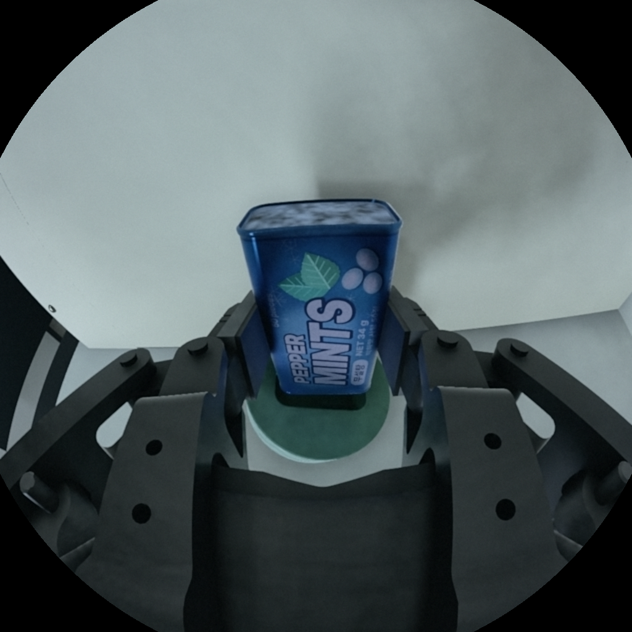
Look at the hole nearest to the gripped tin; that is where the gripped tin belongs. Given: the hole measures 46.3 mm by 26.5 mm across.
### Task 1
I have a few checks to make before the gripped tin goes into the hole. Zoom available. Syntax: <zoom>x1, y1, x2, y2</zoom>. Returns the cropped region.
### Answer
<zoom>150, 130, 450, 430</zoom>
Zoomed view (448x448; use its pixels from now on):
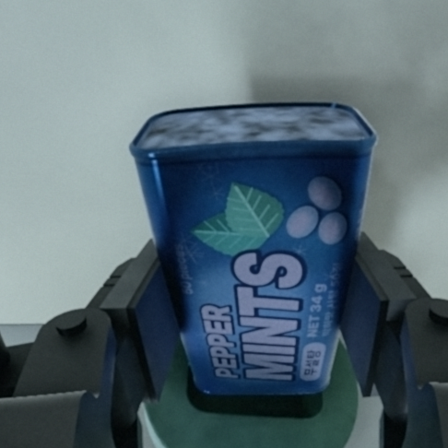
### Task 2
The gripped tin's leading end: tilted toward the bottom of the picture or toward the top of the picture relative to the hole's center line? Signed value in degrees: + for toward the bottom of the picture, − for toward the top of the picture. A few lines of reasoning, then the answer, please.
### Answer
Leading end at (261, 364)
50 mm back along its center line: (260, 239)
If it were straight, that would be at (320, 268)
The difference has a component of 27.0 px toward the top of the picture
At about 3.55 px/mm, that's 27.0 / 3.55 = 7.6 mm
Its rear end leans asin(7.6 / 50) = 9° that way, so its leading end points toward the bottom of the picture
Answer: 9
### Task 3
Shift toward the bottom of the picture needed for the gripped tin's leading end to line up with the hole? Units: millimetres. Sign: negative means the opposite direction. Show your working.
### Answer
Leading end at (261, 364), hole at (257, 378)
Gap along the axis ≈ 6.8 mm
Pushed straight in, it lands at (256, 371)
Its miss has a component of 6.4 px toward the top of the picture
Scale that way ≈ 2.75 px/mm
Offset = 6.4 / 2.75 = 2.3 mm
Answer: 2.3
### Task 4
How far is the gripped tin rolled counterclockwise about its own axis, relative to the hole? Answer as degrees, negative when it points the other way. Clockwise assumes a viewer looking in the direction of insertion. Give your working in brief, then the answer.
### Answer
Across its leading end, its midline runs from (195, 363) to (327, 362)
Matched to the hole, that would run from (195, 364) to (327, 361)
So it's rolled about 1° clockwise
Answer: -1
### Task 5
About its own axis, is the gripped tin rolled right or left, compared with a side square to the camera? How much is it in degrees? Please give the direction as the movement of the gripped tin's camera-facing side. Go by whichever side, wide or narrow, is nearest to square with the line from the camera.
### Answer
0°
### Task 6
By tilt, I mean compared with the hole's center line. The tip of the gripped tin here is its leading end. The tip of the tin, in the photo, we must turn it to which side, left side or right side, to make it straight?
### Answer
left
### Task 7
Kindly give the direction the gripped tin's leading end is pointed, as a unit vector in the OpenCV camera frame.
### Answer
[0.03, 0.72, 0.69]
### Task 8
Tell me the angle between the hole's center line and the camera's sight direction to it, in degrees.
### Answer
25
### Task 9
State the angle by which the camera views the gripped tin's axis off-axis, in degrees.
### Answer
32
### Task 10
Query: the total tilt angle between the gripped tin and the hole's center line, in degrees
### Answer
17
